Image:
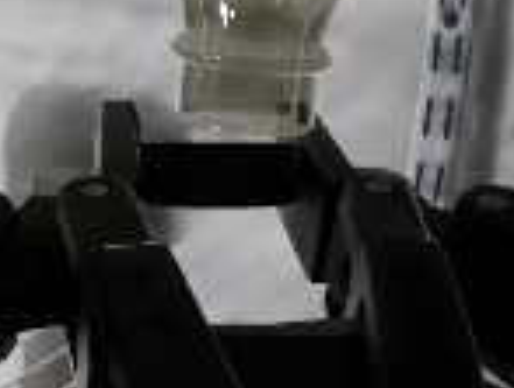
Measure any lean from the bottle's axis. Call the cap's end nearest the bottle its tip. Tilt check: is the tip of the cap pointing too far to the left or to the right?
left
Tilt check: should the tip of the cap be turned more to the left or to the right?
right
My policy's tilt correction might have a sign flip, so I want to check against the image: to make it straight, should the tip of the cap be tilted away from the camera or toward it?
The tip should be tilted toward the camera.
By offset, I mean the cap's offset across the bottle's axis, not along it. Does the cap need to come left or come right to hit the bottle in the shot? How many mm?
Right, 3.9 mm
